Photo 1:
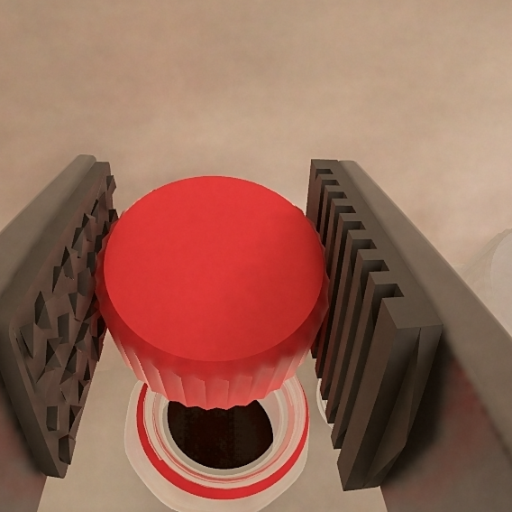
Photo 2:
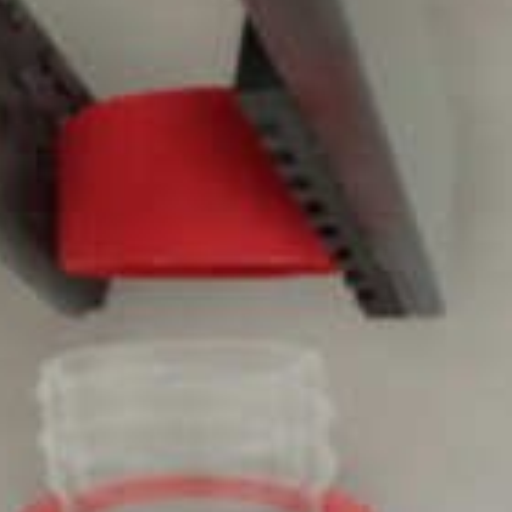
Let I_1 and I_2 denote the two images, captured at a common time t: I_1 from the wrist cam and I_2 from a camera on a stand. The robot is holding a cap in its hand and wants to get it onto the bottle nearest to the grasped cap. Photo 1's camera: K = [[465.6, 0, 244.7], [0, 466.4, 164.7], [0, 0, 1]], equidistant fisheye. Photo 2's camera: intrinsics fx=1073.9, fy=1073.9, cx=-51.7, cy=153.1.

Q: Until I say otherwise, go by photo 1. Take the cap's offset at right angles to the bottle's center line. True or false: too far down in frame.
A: False
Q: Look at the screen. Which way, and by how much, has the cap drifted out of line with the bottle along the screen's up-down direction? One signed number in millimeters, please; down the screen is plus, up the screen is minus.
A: -14 mm
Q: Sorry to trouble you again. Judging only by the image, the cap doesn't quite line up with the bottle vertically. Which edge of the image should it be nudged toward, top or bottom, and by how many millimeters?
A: Bottom, 14 mm
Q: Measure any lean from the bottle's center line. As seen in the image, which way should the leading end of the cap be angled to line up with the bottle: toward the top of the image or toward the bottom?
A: top
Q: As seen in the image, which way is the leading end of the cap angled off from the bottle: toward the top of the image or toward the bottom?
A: bottom
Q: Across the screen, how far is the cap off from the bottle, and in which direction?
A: 2 mm to the left
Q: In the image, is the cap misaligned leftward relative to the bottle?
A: Yes
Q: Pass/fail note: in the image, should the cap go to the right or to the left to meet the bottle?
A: To the right
